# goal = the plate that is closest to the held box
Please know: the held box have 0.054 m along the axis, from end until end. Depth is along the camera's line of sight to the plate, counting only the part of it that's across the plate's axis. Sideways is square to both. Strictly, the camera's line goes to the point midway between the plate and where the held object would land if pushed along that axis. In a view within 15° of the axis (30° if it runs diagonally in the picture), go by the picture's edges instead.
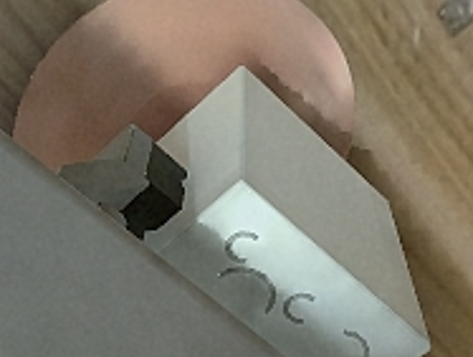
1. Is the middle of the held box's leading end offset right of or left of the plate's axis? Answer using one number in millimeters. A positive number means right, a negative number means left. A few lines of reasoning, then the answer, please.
Leading end at (241, 200), plate at (205, 160)
Gap along the axis ≈ 23.0 mm
Pushed straight on, it lands at (215, 157)
Its miss has a component of 10.1 px right
Scale that way ≈ 3.67 px/mm
Offset = 10.1 / 3.67 = 2.8 mm
So: 2.8
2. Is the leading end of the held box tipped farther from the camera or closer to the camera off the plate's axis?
Farther
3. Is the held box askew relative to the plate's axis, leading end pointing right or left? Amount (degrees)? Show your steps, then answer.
Leading end at (241, 200)
30 mm back along its center line: (240, 274)
If it were straight, that would be at (284, 271)
The difference has a component of 38.8 px left
At about 4.63 px/mm, that's 38.8 / 4.63 = 8.4 mm
Its rear end leans asin(8.4 / 30) = 16° that way, so its leading end points right
So: Right, 16°
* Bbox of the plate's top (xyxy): [101, 63, 300, 247]
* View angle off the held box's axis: 32°
